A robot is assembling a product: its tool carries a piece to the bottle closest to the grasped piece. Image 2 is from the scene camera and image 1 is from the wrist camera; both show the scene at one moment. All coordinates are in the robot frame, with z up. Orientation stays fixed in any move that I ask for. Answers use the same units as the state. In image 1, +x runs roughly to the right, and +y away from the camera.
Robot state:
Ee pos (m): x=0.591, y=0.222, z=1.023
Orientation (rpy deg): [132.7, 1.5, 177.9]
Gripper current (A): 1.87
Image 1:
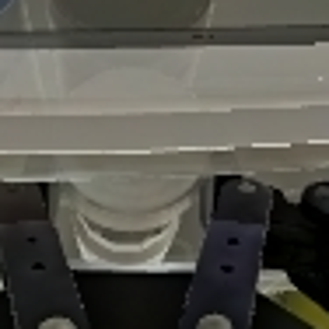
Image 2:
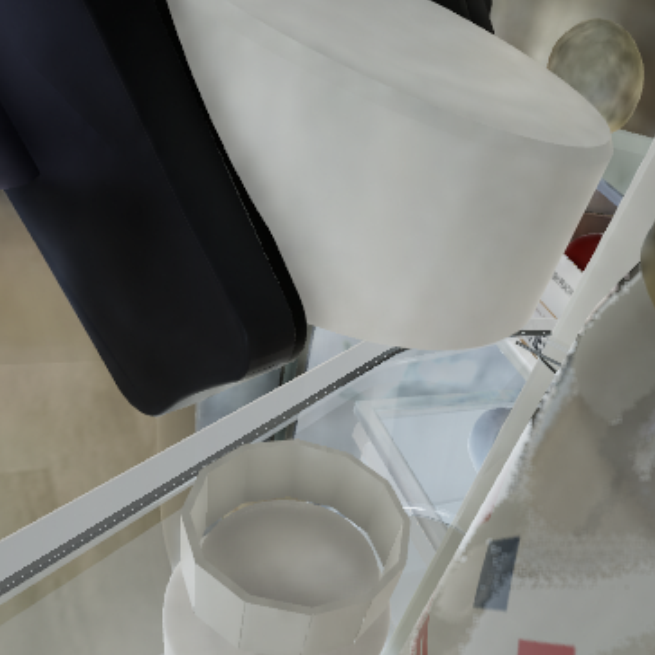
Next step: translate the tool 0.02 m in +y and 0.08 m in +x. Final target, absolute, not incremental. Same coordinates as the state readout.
x=0.671, y=0.242, z=1.023

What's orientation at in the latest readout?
[132.7, 1.5, 177.9]
